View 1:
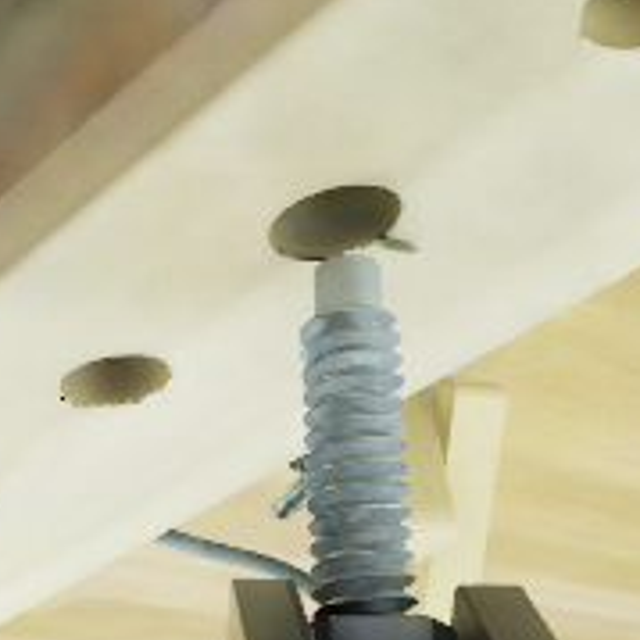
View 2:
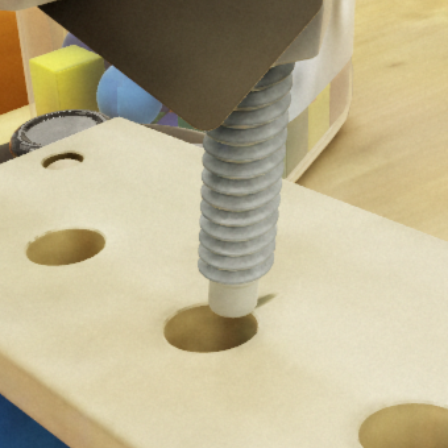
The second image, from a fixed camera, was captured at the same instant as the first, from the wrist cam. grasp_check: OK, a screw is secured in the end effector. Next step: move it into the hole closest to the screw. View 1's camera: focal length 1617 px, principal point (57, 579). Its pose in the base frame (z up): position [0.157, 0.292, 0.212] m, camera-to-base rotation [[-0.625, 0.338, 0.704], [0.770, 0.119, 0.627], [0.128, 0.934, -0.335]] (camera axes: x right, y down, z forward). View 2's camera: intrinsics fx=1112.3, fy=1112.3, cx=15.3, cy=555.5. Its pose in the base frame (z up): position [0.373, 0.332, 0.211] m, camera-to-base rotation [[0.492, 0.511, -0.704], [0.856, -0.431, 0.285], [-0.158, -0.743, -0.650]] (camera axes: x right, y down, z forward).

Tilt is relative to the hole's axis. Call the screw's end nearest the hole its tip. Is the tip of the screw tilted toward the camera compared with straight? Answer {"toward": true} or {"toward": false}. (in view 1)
{"toward": true}

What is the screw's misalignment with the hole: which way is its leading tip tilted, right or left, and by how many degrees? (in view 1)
Right, 8 degrees

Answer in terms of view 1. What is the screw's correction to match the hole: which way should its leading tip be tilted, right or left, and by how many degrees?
Left, 8 degrees

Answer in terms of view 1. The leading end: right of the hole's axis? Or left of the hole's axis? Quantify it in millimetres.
Right, 0.1 mm

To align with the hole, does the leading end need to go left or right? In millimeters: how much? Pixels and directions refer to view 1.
Left, 0.1 mm

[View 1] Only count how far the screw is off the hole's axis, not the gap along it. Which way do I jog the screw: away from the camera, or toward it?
toward
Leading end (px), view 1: (346, 265)
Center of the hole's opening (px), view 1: (336, 223)
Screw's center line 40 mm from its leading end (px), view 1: (365, 622)
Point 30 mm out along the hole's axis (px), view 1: (390, 475)
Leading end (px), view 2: (232, 304)
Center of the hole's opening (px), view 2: (210, 326)
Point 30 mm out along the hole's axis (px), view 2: (200, 134)
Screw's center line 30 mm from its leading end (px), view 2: (246, 118)
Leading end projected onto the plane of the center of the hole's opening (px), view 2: (232, 324)
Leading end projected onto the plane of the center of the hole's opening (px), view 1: (340, 238)

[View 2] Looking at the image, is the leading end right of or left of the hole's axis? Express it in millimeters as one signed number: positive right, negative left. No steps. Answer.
3.4

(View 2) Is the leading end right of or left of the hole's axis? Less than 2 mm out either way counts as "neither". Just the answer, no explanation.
Right
